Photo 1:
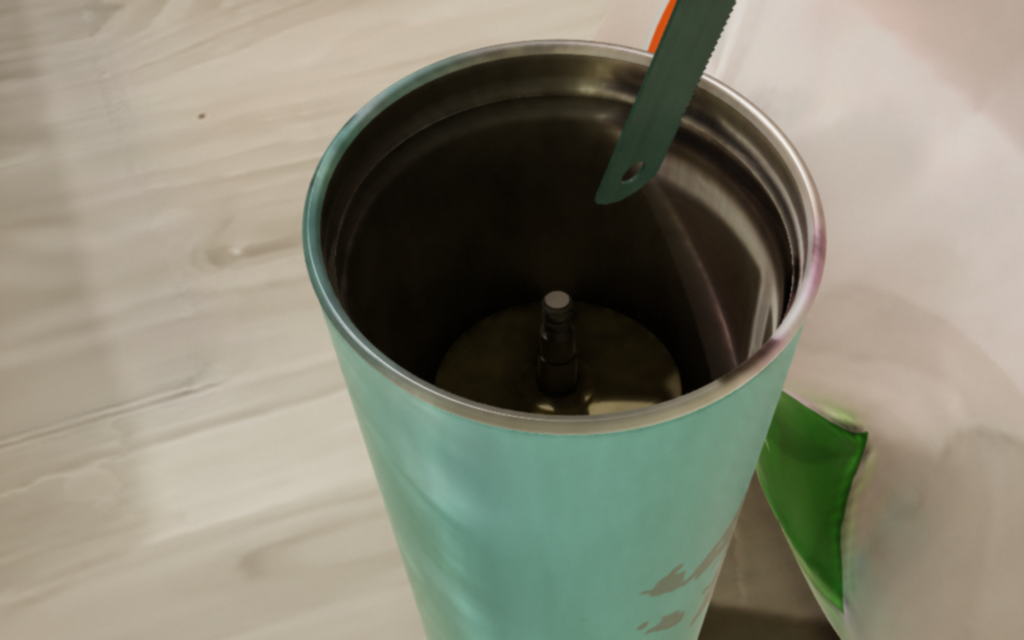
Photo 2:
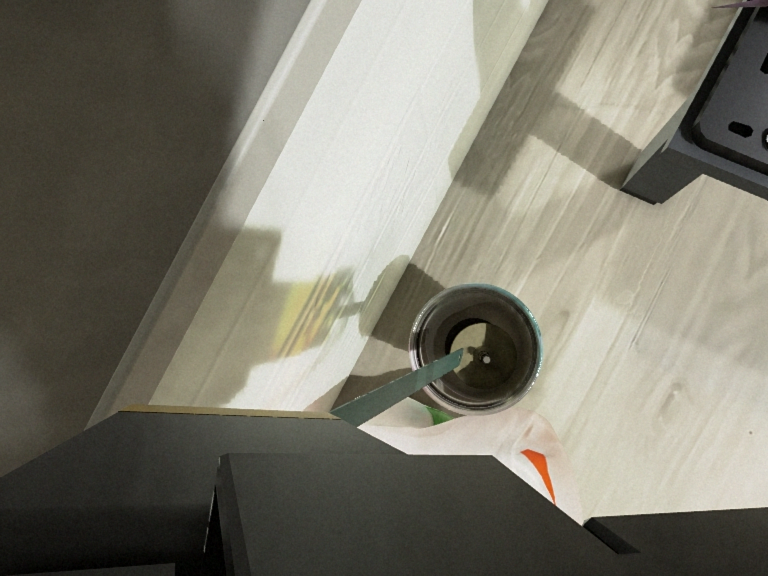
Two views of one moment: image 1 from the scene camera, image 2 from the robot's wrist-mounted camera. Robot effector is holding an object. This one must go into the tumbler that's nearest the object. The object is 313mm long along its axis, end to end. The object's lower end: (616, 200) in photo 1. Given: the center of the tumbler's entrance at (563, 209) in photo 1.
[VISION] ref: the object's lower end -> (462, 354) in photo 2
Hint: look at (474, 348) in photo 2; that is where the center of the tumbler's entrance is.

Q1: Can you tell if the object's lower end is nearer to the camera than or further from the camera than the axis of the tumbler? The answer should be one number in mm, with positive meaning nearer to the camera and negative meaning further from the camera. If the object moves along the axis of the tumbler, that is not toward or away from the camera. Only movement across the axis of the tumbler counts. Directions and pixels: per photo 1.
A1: 1.6

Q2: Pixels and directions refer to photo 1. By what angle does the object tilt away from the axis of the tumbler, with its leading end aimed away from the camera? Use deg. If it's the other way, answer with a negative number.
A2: 3

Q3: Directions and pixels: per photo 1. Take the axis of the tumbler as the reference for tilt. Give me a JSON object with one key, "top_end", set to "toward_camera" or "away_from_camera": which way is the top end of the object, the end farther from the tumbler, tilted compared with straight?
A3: {"top_end": "toward_camera"}

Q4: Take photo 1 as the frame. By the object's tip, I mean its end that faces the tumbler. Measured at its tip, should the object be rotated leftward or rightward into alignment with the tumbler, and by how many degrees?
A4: Rightward, 12°

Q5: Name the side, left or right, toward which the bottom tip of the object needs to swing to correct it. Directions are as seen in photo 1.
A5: right

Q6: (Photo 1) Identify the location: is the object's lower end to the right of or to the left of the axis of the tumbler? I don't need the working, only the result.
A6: Right

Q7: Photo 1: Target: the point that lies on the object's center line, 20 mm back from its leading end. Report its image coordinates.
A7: (650, 124)

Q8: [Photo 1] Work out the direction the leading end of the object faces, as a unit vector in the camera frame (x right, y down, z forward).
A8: [-0.21, 0.55, 0.81]

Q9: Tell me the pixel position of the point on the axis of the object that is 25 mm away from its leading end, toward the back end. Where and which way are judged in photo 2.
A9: (452, 359)

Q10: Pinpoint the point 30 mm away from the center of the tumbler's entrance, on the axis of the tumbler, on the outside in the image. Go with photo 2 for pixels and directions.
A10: (473, 349)

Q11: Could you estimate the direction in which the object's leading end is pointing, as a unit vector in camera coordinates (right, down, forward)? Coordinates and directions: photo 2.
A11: [0.39, 0.00, 0.92]

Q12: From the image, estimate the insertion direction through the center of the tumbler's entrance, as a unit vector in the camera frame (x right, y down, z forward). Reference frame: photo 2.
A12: [0.20, 0.09, 0.98]

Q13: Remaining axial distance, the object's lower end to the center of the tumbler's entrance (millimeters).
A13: 4.9 mm

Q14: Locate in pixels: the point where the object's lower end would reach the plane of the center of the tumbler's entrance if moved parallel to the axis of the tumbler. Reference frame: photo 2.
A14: (462, 354)

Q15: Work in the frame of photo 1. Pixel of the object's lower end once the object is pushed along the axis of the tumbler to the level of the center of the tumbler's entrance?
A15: (614, 219)

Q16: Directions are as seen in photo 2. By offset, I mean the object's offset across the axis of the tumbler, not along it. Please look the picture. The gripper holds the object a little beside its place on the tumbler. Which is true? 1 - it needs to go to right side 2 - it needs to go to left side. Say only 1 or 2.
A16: 1
